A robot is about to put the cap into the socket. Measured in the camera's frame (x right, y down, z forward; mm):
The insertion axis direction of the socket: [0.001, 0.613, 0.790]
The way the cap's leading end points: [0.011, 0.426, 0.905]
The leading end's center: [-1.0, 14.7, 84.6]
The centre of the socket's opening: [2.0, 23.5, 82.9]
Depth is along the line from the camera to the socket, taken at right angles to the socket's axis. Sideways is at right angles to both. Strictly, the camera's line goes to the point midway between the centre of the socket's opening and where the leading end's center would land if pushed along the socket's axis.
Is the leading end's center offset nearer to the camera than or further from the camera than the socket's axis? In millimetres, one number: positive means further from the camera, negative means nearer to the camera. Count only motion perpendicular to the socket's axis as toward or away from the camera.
8.0

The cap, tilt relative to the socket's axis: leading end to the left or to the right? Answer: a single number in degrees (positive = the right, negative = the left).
0

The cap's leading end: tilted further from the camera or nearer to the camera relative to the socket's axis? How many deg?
13° further

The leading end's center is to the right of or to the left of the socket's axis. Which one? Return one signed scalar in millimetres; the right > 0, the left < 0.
-3.1
